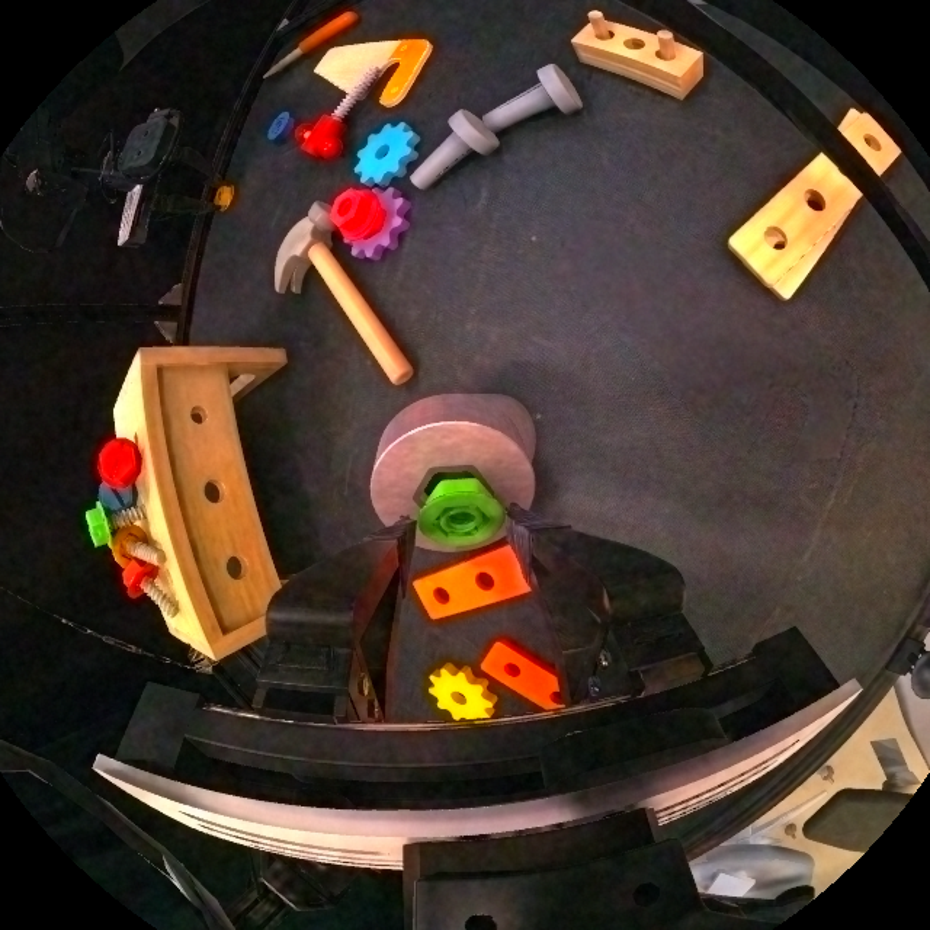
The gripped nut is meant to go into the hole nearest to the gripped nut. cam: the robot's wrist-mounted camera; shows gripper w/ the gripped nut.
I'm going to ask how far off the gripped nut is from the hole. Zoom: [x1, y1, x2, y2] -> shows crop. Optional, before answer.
[370, 430, 530, 590]
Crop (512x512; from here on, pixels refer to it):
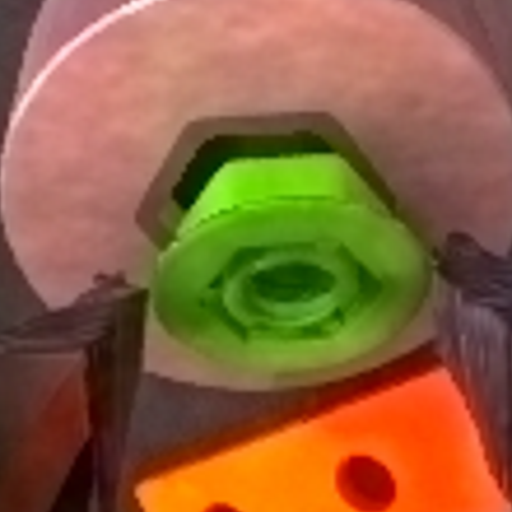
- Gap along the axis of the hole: 4.4 mm
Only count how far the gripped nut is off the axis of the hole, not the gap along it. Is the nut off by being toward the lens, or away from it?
Toward the lens, 2.0 mm.
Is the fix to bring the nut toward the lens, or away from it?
Away from the lens, 2.0 mm.
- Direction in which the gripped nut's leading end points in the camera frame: [-0.08, -0.70, 0.70]
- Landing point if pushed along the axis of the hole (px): (282, 198)
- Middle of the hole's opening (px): (265, 211)
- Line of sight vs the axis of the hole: 39°
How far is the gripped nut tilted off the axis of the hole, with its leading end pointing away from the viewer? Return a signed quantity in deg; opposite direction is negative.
-11
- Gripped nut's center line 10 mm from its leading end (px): (290, 280)
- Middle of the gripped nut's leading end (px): (284, 219)
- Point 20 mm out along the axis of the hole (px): (272, 315)
